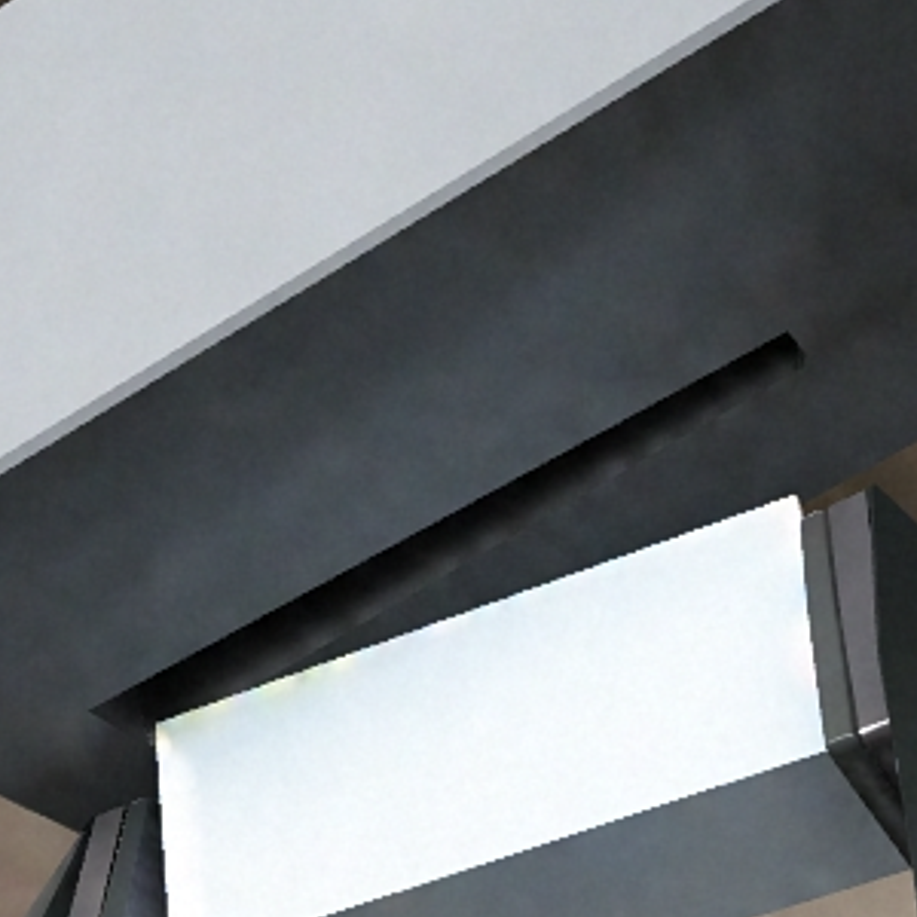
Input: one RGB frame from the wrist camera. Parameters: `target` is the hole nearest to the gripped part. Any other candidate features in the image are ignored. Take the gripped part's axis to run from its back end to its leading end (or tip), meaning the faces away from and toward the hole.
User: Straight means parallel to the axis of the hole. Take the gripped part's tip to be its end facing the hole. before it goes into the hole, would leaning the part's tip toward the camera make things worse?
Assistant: no
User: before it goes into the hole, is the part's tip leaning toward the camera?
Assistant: no
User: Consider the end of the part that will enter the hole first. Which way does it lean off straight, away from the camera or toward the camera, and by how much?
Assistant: Away from the camera, 2°
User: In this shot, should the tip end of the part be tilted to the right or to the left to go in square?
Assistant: It should be tilted to the left.
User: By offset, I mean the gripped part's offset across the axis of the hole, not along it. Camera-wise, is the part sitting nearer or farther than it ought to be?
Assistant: farther
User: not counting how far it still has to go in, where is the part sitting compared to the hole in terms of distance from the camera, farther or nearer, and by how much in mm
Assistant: farther, 2 mm
